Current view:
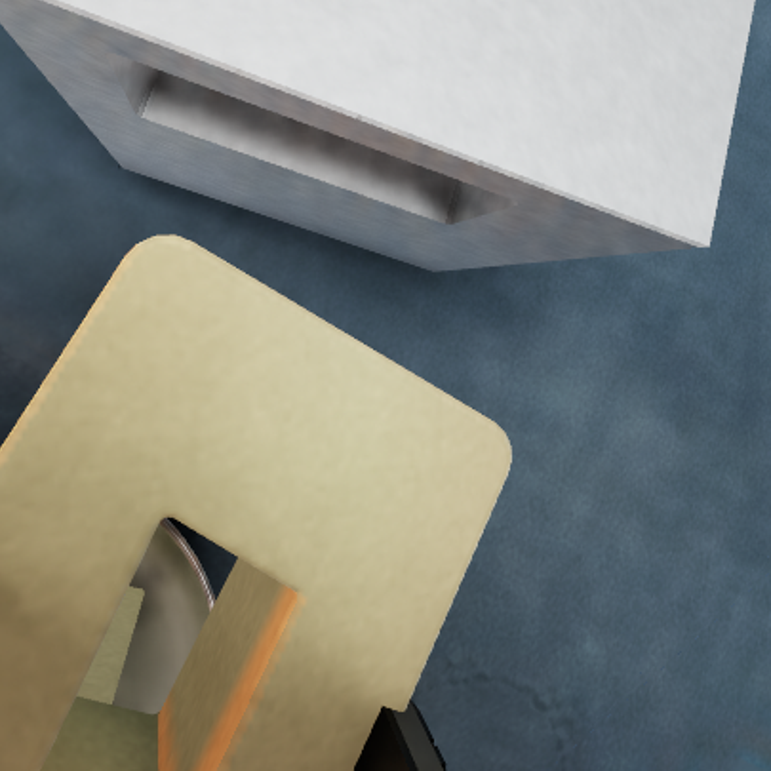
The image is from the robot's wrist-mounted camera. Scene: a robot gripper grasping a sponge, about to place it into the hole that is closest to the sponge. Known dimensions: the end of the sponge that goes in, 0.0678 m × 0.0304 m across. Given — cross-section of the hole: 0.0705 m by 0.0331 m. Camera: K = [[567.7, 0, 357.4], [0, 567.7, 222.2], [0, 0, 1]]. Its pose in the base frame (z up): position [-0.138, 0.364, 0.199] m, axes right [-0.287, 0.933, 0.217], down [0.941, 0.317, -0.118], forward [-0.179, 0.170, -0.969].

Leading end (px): (333, 327)
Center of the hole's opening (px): (311, 155)
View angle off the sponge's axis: 88 degrees
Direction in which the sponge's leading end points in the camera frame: [0.50, -0.84, 0.22]
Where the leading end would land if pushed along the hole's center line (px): (381, 168)
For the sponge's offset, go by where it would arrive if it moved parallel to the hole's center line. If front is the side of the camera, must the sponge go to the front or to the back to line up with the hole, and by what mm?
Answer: To the back, 5.7 mm.
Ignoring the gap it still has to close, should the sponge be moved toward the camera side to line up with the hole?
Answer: No
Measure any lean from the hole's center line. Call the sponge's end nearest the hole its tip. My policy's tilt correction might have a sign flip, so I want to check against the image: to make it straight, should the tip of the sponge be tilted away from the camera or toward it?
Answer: The tip should be tilted toward the camera.
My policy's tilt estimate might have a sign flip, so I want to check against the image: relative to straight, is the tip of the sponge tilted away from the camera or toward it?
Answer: The tip is tilted away from the camera.
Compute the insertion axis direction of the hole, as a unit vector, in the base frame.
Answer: [-1.00, 0.00, 0.00]
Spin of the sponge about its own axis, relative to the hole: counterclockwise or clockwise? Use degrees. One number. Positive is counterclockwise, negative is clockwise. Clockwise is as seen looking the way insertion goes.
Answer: -8
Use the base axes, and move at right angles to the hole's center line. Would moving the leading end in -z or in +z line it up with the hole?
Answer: -z
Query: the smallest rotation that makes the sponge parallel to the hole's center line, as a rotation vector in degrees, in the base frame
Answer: [0, 0, 14]
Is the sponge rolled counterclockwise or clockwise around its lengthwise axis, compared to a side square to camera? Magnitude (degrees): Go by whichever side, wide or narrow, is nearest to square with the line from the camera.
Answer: 19 degrees clockwise
